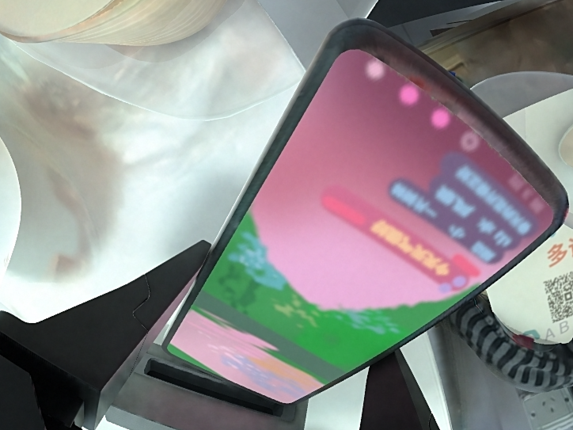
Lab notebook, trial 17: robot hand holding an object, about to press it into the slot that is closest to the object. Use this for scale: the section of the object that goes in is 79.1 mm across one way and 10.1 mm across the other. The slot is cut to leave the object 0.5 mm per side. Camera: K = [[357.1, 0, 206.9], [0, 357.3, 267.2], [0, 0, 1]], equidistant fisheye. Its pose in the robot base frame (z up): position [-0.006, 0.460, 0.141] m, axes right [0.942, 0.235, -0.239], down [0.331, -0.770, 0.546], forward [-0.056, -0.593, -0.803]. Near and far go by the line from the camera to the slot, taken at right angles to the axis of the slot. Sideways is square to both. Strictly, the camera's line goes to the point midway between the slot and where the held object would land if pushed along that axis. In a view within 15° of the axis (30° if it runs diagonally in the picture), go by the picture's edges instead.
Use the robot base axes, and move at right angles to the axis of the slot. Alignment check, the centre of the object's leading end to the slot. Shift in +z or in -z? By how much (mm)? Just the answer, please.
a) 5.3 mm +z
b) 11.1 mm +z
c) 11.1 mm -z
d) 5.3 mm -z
a
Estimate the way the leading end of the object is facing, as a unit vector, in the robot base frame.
[-0.15, -0.96, -0.23]
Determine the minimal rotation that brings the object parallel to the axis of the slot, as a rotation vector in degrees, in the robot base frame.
[-1, -2, 9]
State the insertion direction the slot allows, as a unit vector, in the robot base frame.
[0.00, -0.97, -0.23]
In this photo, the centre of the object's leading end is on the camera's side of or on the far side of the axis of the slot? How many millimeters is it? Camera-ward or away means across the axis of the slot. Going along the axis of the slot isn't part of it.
Far side, 6.0 mm
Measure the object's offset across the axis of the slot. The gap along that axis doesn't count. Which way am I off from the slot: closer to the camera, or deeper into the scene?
Deeper into the scene.
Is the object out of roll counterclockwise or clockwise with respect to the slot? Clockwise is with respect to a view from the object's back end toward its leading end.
Clockwise
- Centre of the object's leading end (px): [228, 374]
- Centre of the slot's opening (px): [215, 388]
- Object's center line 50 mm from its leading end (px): [272, 336]
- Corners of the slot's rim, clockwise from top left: [149, 356], [285, 399], [281, 417], [142, 373]
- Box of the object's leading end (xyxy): [163, 338, 287, 406]
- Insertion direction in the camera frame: [-0.17, 0.63, 0.76]
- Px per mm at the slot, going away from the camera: 1.7
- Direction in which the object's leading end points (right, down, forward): [-0.32, 0.56, 0.77]
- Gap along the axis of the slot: 10.7 mm
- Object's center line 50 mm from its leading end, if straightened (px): [255, 328]
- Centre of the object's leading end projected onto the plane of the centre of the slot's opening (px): [223, 381]
